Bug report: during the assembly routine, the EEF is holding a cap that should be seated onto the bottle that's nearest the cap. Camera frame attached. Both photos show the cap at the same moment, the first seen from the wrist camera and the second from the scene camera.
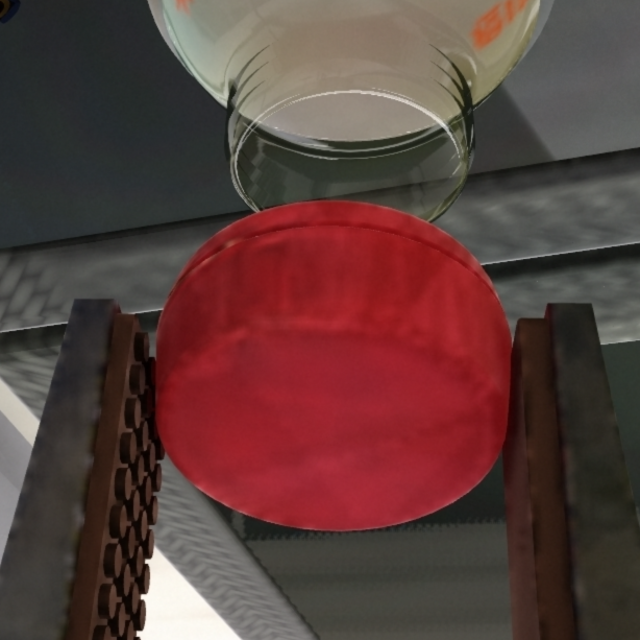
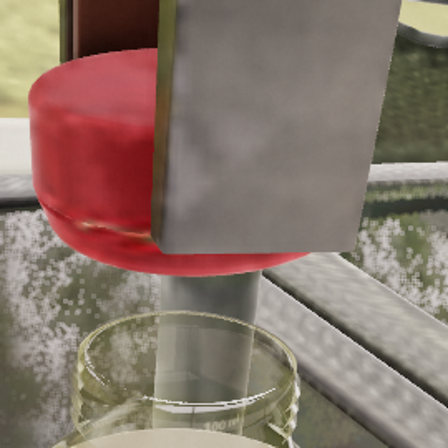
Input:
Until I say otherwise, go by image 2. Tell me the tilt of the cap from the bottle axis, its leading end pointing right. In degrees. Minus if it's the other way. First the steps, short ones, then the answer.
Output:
Leading end at (206, 218)
10 mm back along its center line: (199, 145)
If it were straight, that would be at (211, 144)
The difference has a component of 12.2 px left
At about 8.31 px/mm, that's 12.2 / 8.31 = 1.5 mm
Its rear end leans asin(1.5 / 10) = 9° that way, so its leading end points right
Final answer: +9
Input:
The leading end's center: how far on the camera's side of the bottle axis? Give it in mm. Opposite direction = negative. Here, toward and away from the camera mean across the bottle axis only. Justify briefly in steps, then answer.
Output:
Image 2: leading end at (206, 218), bottle at (191, 354)
Image 1: leading end at (334, 316), bottle at (349, 172)
Let g be the gap along the axis, d the offset away from image 2's camera, and s the offset to the right in image 2
s ≈ 0.6 mm
In image 2 it looks 18.4 mm out along the axis: 0.89 g + 0.46 d = 18.4
In image 1 it looks -1.6 mm across the axis (right is positive): 0.96 d - 0.29 s = -1.6
Solving: g = 21.4 mm, d = -1.5 mm
Final answer: +1.5
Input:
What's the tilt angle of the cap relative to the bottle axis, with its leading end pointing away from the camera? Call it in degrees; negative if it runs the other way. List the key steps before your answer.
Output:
If it were straight, the cap would be seen about 70° from end-on
It's seen about 67° from end-on
Its rear end leans 70 - 67 = 3° towards the camera, so its leading end points away from the camera
Final answer: +3
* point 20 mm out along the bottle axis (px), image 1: (348, 304)
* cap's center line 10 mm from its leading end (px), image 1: (332, 382)
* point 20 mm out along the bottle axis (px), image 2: (201, 224)
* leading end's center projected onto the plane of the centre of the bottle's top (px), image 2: (196, 359)
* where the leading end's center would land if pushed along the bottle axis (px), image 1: (336, 173)
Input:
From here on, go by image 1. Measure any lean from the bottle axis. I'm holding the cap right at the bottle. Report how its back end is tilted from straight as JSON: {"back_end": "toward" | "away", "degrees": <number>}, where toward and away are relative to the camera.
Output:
{"back_end": "toward", "degrees": 9}
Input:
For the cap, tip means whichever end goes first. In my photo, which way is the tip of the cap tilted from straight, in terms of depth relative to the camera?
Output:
Away from the camera
